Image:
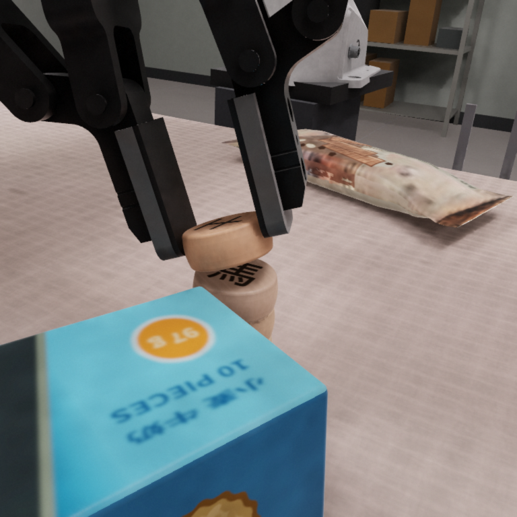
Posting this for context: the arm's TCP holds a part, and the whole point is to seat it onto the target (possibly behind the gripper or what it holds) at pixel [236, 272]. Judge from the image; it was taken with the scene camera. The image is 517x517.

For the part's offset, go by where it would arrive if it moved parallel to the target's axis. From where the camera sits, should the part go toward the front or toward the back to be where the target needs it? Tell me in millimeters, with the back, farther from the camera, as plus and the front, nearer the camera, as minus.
+2 mm

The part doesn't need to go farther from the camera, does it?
Yes, it does.

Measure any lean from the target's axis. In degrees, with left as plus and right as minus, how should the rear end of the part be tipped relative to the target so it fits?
-17°

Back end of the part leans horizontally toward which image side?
Left

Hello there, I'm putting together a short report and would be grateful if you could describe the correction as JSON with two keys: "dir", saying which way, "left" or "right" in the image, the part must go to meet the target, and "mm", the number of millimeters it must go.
{"dir": "right", "mm": 1}

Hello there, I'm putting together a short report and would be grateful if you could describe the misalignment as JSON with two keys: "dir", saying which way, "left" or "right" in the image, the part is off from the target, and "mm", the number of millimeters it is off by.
{"dir": "left", "mm": 1}

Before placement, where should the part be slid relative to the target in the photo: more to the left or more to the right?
It should be slid more to the right.

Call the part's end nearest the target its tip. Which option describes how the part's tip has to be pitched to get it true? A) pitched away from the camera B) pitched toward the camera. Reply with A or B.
A
